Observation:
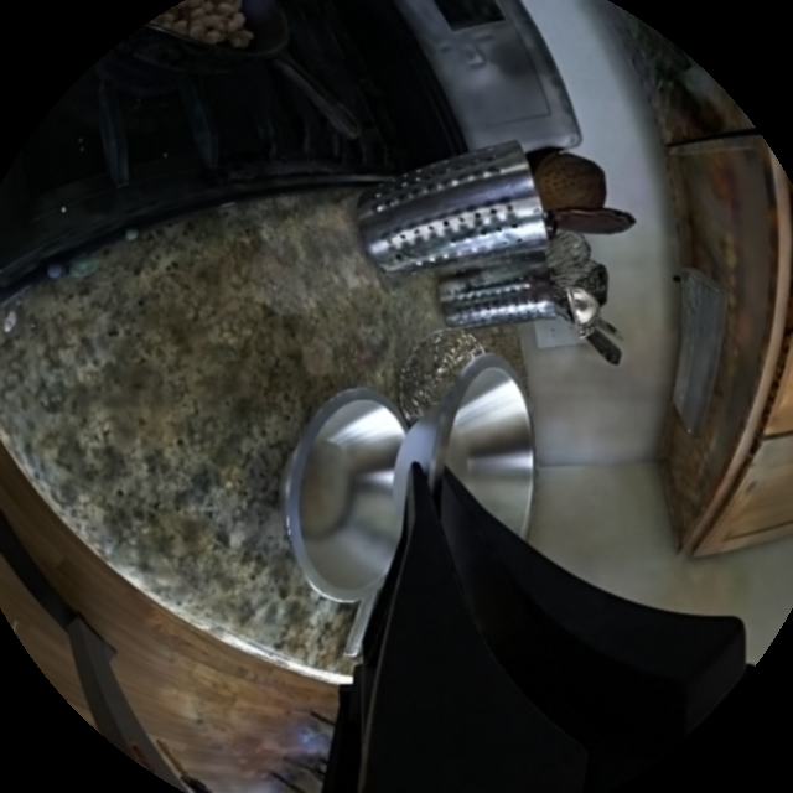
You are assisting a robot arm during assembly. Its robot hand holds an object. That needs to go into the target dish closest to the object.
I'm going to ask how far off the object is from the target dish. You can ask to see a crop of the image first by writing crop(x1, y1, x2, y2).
crop(230, 330, 630, 730)
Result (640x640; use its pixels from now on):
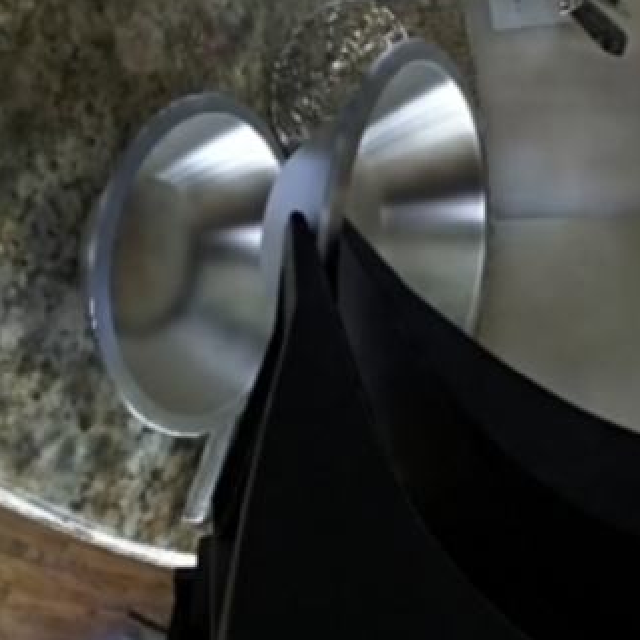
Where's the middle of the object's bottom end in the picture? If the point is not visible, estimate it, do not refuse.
x=321, y=236
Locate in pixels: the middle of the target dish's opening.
x=227, y=268
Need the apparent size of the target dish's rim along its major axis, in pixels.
308
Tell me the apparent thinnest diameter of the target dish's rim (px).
183
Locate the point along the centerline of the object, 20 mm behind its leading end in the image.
x=365, y=240
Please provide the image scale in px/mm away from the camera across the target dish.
1.4
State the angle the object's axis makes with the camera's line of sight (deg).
56
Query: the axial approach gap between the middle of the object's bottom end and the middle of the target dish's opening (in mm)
35.0
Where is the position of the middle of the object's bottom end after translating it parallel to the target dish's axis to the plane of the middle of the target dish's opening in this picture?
x=245, y=233
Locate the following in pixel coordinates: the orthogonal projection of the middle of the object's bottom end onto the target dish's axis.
x=306, y=275
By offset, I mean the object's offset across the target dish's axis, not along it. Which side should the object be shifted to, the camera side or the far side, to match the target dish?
The camera side, 11.6 mm.
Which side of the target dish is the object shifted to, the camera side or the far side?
The far side, 11.6 mm.
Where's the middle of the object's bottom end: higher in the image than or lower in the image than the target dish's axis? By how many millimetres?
15.4 mm higher
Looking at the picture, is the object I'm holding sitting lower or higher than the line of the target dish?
higher
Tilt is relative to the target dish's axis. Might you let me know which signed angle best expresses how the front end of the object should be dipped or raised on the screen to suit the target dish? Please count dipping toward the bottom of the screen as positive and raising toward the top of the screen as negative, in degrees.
+4°
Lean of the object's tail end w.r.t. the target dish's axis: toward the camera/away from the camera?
Toward
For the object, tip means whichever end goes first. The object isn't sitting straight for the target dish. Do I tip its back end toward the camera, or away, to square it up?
Away
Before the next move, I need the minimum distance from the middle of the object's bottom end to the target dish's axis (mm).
19.2
